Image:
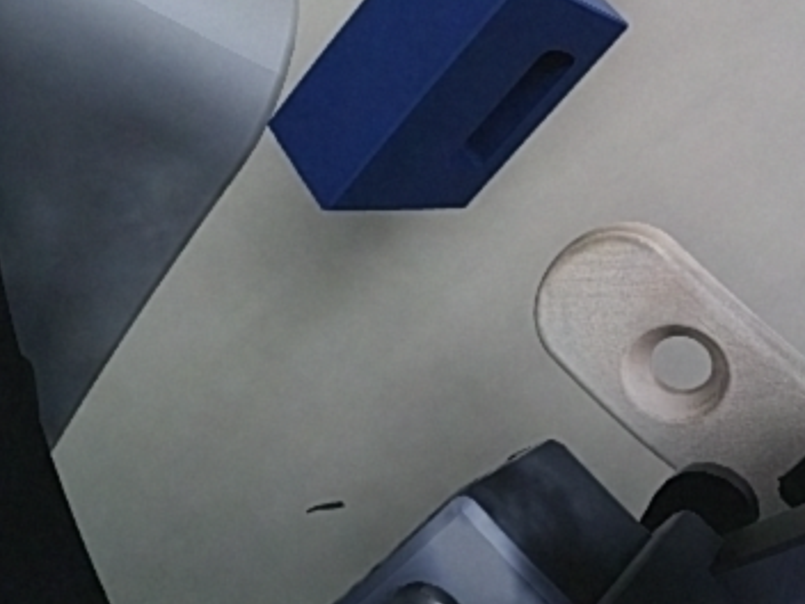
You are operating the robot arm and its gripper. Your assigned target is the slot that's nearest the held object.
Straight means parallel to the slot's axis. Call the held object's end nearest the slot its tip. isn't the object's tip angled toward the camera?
yes

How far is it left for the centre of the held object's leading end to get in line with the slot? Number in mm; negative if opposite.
-7.5

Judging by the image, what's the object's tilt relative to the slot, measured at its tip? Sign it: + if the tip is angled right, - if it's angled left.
-3°

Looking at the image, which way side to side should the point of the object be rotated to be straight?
Right
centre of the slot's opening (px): x=510, y=112
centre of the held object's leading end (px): x=562, y=250
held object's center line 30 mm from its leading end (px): x=716, y=394
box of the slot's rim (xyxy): [440, 46, 579, 170]
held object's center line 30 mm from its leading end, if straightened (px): x=708, y=406
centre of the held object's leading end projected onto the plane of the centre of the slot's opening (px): x=474, y=146
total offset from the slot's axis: 7.6 mm
